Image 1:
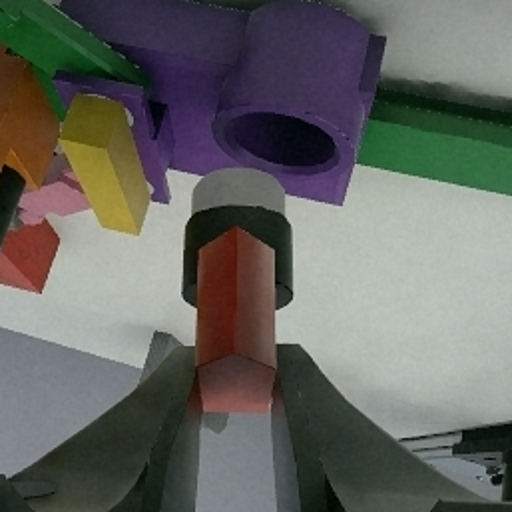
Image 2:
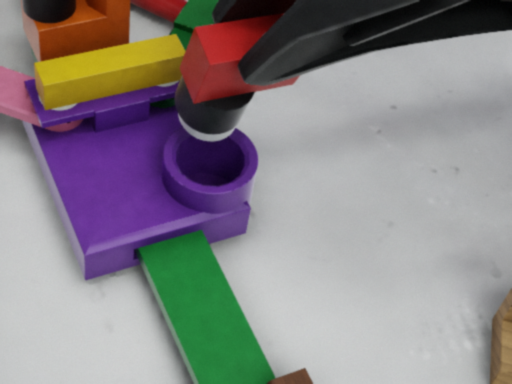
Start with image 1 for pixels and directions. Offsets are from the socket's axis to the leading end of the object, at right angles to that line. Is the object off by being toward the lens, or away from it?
Away from the lens, 0.7 mm.
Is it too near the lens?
No
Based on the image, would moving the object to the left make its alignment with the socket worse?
Yes
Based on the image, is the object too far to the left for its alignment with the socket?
Yes
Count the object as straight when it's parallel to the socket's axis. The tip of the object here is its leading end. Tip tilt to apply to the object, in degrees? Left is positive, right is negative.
-13°
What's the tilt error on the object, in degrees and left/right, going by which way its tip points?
13° left
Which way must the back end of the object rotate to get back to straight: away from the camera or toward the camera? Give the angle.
Away from the camera, 5°
